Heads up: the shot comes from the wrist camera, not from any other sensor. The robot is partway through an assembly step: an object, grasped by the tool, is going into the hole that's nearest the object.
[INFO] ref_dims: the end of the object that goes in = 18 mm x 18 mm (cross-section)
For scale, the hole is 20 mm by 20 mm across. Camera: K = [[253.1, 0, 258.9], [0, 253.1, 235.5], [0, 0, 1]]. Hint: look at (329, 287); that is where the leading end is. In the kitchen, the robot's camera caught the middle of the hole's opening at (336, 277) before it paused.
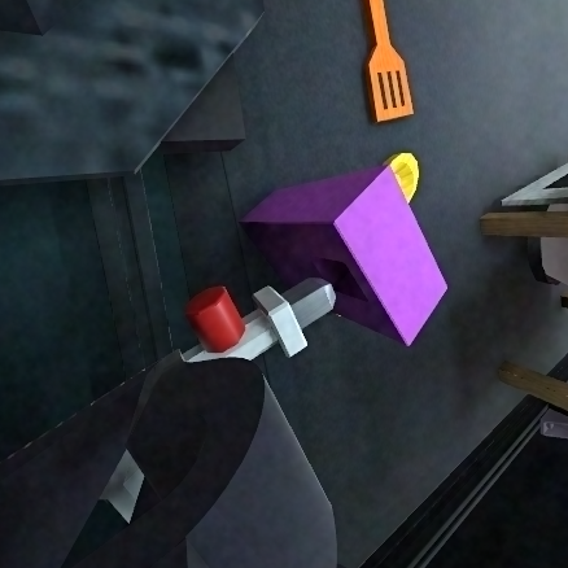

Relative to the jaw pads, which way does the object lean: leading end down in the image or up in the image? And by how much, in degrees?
Up, 1°

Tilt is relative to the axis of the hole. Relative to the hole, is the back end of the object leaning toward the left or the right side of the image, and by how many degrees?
Toward the left side, 15 degrees

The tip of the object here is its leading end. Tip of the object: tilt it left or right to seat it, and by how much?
Left by 15°
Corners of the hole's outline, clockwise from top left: (307, 255), (344, 262), (369, 302), (331, 289)
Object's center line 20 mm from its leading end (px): (282, 316)
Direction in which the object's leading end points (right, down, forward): [0.86, -0.45, 0.22]
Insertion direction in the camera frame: [0.70, -0.64, 0.31]
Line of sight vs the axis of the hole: 67°
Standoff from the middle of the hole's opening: 6.2 mm
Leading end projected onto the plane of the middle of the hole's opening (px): (339, 275)
